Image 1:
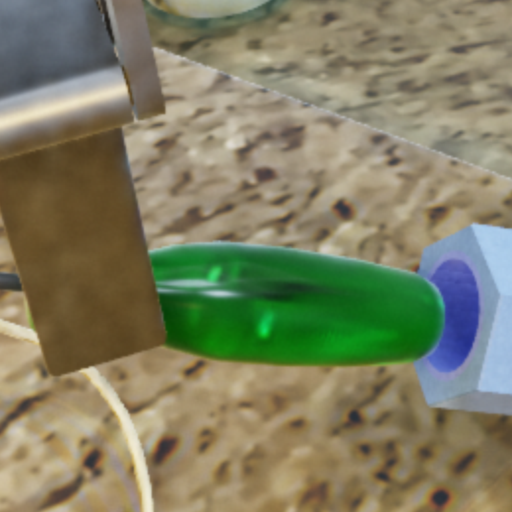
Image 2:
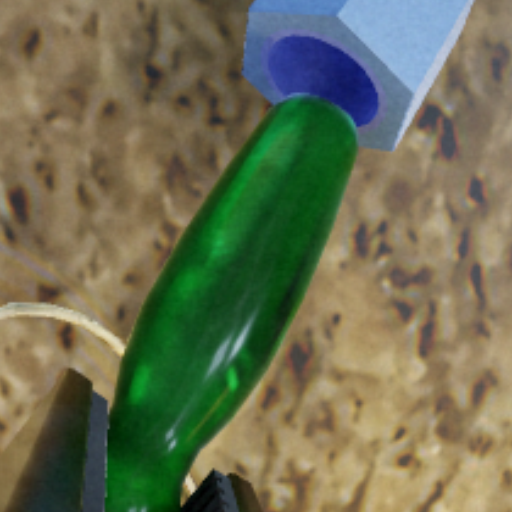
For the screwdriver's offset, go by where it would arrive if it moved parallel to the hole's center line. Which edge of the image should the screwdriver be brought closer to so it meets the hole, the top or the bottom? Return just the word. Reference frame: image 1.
top

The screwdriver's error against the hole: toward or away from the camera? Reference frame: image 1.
Toward

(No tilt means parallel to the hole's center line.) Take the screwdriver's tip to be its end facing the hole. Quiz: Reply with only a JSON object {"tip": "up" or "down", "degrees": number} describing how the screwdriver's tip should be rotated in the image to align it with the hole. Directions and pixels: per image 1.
{"tip": "down", "degrees": 2}

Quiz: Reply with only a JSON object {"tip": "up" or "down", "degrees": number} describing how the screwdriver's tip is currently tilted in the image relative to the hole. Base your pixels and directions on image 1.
{"tip": "up", "degrees": 2}

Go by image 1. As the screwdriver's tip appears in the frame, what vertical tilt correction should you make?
Tip tilted down

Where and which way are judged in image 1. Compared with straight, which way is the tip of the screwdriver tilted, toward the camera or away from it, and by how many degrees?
Away from the camera, 5°
